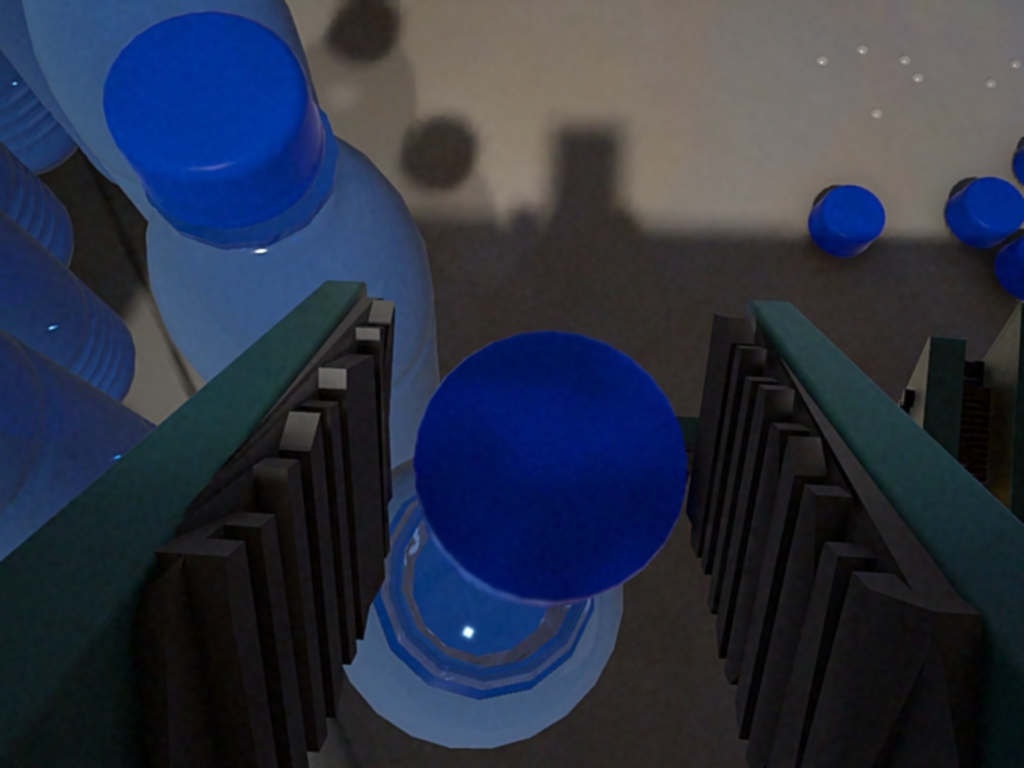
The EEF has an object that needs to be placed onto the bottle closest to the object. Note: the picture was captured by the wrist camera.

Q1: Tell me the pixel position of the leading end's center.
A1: (541, 478)
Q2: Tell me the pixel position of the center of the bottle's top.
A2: (490, 572)
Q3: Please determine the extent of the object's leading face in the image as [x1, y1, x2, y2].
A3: [418, 361, 663, 606]
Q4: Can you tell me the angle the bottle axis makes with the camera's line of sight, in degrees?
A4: 4
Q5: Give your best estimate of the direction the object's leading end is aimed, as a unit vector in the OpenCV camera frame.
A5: [-0.05, 0.29, 0.96]
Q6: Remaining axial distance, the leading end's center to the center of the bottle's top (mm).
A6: Unclear when looking along the axis: roughly 0 to 11 mm. A side view would help.
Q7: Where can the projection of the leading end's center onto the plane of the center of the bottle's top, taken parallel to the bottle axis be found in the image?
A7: (536, 486)
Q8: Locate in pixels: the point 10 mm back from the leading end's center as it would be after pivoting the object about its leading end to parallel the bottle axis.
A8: (551, 462)
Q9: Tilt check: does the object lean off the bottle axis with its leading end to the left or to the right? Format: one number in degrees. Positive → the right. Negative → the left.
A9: 1
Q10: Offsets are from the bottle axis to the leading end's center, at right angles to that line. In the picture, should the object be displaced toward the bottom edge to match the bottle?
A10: Yes
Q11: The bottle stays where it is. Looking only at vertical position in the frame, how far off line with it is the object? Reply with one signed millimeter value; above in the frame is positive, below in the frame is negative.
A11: +10.5 mm
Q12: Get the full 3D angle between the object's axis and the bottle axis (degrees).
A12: 1
